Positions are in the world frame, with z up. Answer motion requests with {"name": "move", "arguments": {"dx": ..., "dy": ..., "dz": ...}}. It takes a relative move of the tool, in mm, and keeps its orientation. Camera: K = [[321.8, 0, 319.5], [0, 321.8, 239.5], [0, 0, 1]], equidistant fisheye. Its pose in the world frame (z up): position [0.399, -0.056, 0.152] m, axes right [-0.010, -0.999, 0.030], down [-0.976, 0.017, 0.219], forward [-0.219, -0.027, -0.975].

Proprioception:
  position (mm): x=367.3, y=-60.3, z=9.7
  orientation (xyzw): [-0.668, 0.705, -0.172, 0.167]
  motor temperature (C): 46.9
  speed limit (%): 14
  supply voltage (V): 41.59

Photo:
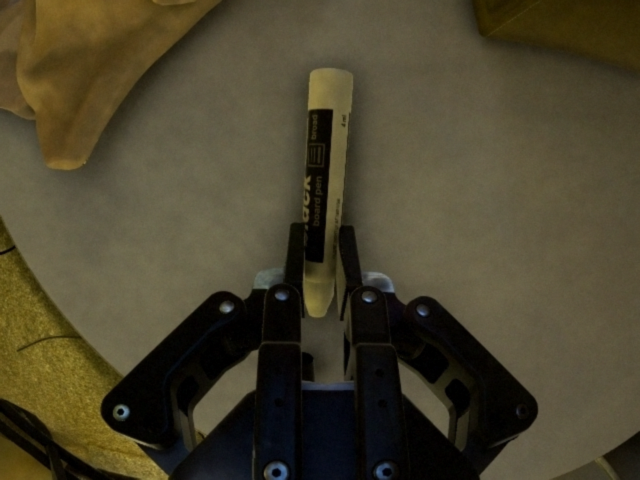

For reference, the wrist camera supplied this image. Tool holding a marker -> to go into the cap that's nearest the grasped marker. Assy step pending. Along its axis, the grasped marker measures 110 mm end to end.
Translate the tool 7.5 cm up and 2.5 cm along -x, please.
{"name": "move", "arguments": {"dx": -25.0, "dy": 0.0, "dz": 75.0}}
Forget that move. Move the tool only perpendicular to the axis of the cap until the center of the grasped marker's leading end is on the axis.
{"name": "move", "arguments": {"dx": 0.3, "dy": 8.3, "dz": -2.7}}
